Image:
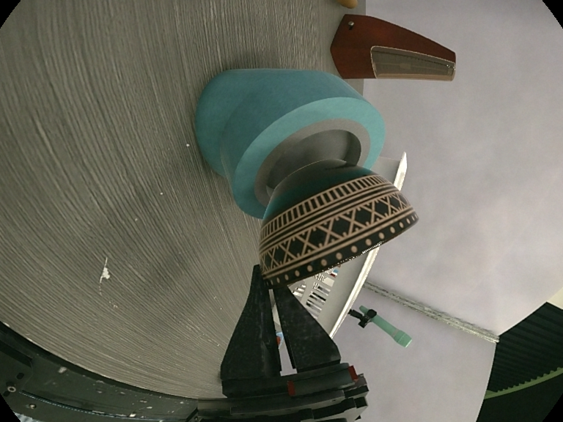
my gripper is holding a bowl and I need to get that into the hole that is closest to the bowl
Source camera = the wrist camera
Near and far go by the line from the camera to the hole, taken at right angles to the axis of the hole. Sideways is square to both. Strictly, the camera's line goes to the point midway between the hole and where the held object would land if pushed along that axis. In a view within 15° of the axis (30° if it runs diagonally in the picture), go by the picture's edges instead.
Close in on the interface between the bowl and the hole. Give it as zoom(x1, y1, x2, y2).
zoom(190, 70, 460, 340)
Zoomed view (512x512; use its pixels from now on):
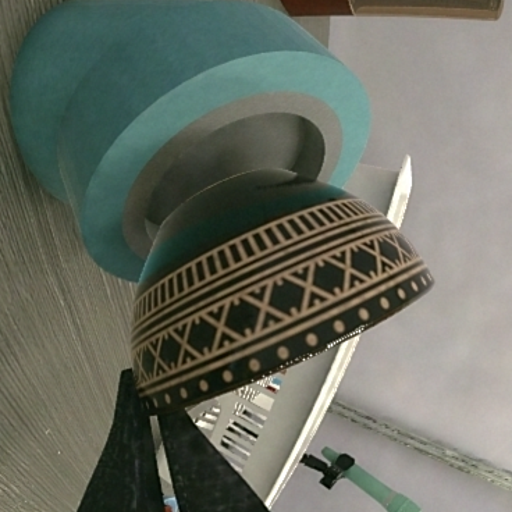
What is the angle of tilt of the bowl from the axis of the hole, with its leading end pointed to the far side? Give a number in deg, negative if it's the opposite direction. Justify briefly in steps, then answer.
If it were straight, the bowl would be seen about 58° from end-on
It's seen about 72° from end-on
Its back end leans 72 - 58 = 14° to the far side, so its leading end points to the near side
Final answer: -14
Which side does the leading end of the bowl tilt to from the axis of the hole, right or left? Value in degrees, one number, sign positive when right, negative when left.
+5
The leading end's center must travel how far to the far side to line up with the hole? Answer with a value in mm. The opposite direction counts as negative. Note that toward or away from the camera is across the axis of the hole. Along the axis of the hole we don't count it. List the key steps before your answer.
Leading end at (224, 205), hole at (240, 192)
Gap along the axis ≈ 8.2 mm
Pushed straight in, it lands at (215, 189)
Its miss has a component of 15.3 px to the near side
Scale that way ≈ 1.37 px/mm
Offset = 15.3 / 1.37 = 11.2 mm
Final answer: +11.2
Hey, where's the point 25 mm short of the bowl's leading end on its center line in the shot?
(252, 264)
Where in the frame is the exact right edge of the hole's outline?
(324, 141)
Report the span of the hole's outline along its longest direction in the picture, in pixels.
200
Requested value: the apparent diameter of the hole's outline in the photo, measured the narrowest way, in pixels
112
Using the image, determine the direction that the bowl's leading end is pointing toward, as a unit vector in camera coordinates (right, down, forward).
[-0.38, -0.90, 0.23]
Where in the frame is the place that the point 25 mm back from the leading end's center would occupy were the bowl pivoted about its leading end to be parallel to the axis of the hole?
(255, 257)
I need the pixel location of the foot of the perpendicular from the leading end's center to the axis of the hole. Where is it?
(249, 207)
